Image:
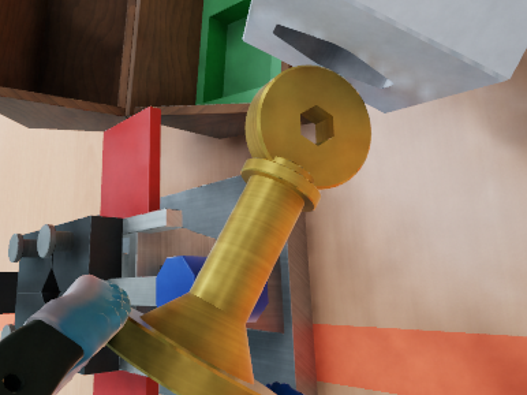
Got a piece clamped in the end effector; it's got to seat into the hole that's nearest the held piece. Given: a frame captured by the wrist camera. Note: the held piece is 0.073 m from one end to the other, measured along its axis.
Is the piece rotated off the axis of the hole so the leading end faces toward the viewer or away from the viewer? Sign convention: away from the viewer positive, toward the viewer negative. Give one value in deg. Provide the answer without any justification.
17
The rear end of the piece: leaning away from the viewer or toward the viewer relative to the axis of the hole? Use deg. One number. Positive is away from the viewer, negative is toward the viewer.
-17
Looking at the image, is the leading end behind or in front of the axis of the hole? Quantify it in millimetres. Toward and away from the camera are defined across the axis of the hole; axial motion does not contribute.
Behind, 0.6 mm
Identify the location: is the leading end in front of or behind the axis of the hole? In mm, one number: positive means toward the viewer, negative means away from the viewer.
-0.6
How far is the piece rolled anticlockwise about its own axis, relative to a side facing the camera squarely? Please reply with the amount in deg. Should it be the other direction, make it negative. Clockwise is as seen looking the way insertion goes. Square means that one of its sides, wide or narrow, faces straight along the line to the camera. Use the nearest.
-19
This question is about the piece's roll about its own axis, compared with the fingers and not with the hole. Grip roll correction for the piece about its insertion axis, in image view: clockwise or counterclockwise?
clockwise
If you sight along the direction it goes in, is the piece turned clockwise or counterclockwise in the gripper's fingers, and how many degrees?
Counterclockwise, 9 degrees
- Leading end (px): [333, 80]
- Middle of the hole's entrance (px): [330, 57]
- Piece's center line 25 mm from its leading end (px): [287, 170]
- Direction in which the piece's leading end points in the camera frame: [0.48, -0.84, 0.26]
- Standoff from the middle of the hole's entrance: 4.4 mm
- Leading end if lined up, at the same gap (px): [322, 74]
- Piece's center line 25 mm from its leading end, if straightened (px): [283, 175]
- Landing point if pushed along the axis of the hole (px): [342, 63]
